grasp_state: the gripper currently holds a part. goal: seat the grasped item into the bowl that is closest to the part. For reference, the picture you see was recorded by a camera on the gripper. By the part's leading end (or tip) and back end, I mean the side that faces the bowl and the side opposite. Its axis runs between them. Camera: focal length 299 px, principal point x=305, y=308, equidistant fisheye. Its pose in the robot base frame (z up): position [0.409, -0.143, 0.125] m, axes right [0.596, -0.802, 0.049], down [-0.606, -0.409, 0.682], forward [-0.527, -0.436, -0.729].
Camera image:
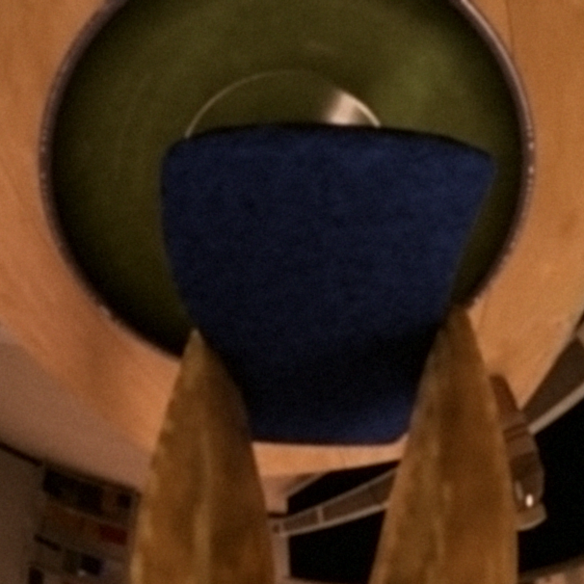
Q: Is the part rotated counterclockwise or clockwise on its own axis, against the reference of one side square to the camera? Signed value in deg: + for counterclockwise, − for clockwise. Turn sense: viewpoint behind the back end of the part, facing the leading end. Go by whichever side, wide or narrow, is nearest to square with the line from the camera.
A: 1
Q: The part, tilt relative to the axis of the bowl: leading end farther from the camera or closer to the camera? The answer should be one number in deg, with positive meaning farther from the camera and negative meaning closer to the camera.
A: 4
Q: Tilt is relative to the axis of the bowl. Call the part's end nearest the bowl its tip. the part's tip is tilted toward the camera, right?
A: no
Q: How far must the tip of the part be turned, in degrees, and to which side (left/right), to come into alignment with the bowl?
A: 5 degrees, left
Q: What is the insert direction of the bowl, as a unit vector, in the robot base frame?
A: [0.00, 0.00, -1.00]
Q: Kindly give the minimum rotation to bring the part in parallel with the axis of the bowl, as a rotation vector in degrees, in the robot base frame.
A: [7, 0, 0]
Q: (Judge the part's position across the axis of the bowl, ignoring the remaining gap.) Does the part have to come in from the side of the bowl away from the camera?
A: Yes
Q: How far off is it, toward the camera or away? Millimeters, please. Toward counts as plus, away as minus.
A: -19.4 mm
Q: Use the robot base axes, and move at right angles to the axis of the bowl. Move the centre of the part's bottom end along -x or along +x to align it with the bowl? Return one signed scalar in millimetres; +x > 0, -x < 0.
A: 7.6
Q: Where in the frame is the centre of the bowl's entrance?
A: x=285, y=222
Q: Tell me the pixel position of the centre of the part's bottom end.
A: x=325, y=309
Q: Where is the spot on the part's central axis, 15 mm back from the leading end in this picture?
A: x=326, y=342
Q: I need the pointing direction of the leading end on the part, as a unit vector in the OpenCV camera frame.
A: [0.04, -0.63, 0.77]
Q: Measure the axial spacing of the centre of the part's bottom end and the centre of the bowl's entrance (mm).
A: 25.8
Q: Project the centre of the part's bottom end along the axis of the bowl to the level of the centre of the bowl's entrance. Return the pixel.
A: x=319, y=264
